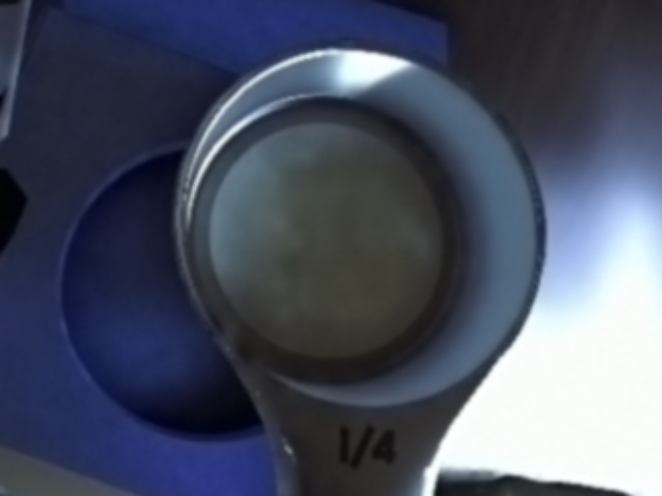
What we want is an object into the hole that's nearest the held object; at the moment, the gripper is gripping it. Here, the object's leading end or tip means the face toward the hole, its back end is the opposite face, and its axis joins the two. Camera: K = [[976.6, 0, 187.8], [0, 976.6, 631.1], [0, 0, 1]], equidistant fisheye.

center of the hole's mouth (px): (213, 290)
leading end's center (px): (328, 239)
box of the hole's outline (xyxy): [58, 138, 365, 441]
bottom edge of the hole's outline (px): (213, 442)
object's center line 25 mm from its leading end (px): (373, 224)
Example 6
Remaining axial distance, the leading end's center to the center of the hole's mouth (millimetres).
Can't tell exactly when looking along the axis: roughly 0 to 17 mm. A side view would help.
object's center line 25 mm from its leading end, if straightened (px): (361, 230)
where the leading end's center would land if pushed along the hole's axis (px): (321, 241)
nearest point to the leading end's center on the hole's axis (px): (216, 289)
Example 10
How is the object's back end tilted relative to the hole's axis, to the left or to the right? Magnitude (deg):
right, 4°
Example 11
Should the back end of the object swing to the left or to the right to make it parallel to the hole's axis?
left
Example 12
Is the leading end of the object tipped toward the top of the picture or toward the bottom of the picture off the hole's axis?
down
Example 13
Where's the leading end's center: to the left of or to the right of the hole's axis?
right
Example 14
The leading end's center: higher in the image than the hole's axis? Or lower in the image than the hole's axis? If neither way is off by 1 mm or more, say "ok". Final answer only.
higher
